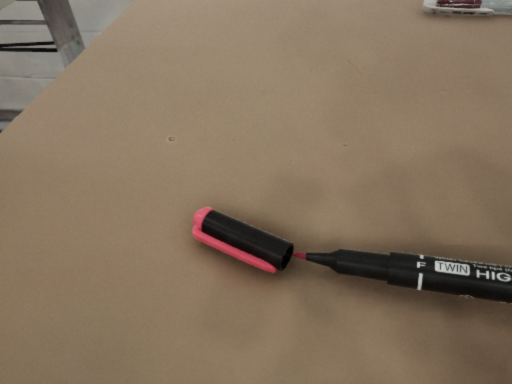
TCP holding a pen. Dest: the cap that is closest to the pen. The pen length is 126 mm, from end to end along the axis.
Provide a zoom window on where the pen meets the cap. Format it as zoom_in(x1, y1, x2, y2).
zoom_in(260, 210, 370, 320)
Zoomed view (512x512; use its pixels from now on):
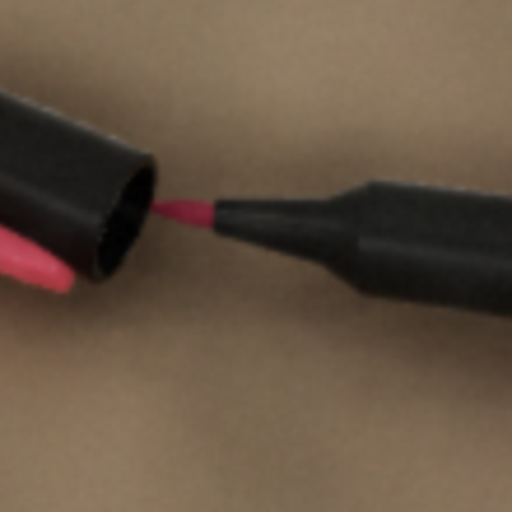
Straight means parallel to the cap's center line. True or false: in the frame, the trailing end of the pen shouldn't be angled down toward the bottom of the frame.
False
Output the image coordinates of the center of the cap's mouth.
(125, 219)
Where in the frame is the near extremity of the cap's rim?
(110, 213)
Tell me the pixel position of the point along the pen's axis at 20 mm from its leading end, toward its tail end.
(429, 245)
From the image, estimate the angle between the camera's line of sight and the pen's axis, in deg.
75.2°
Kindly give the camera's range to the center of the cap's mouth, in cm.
13.7 cm
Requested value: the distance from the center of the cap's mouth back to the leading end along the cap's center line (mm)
1.7 mm
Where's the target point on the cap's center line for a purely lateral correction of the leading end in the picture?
(146, 229)
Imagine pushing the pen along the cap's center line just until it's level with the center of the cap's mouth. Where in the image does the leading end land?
(129, 197)
